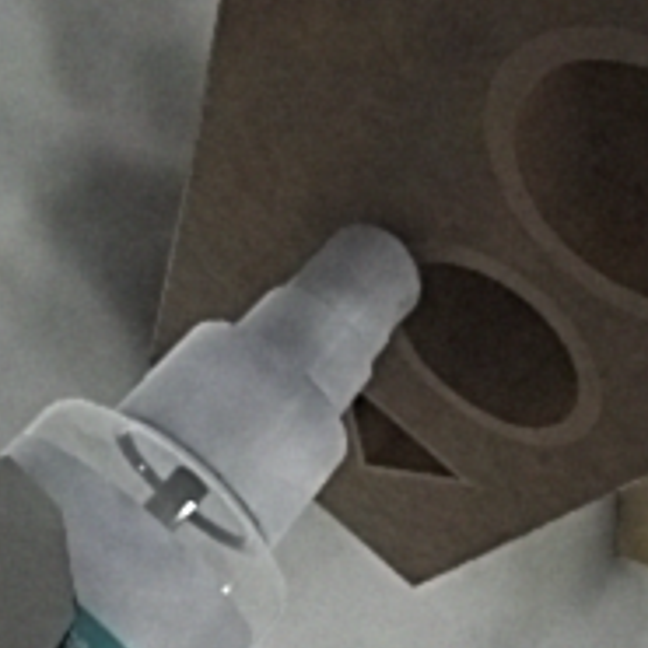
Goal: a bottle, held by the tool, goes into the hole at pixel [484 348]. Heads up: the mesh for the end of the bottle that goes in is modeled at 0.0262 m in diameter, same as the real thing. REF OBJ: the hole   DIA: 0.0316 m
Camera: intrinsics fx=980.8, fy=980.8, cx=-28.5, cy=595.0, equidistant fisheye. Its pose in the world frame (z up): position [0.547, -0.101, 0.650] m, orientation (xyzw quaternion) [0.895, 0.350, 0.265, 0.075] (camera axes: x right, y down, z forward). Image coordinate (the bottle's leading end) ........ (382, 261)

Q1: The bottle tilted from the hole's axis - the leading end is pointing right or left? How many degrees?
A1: 1° right
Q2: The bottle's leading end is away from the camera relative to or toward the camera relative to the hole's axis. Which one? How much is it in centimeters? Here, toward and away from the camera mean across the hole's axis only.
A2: 0.40 cm toward
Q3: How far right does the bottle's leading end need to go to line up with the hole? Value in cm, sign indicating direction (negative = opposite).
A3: 1.91
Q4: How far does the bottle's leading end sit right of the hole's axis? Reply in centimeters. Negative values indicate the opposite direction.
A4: -1.91
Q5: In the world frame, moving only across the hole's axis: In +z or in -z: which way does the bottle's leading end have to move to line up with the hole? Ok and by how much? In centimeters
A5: 0.98 cm +z
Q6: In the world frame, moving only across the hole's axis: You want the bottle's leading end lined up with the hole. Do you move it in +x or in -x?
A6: +x
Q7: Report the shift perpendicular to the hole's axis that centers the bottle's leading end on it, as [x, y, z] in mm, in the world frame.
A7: [16.8, 0.0, 9.8]
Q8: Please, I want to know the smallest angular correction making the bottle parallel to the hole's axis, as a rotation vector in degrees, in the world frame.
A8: [-1, 0, 0]
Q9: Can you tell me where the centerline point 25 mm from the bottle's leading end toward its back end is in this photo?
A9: (279, 380)
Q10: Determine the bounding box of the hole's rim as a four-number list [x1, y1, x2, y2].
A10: [396, 262, 579, 428]
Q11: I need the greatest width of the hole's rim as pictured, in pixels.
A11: 218
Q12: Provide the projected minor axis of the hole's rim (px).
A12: 116
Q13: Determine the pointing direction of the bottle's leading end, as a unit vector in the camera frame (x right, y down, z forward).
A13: [0.68, -0.74, 0.05]
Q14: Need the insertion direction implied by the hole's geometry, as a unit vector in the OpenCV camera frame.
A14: [0.67, -0.74, 0.05]
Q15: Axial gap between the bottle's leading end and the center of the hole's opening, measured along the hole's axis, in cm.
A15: 0.23 cm
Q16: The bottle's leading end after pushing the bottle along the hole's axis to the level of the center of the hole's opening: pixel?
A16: (390, 251)
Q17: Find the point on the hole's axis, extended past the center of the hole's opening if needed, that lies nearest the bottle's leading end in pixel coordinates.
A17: (477, 359)
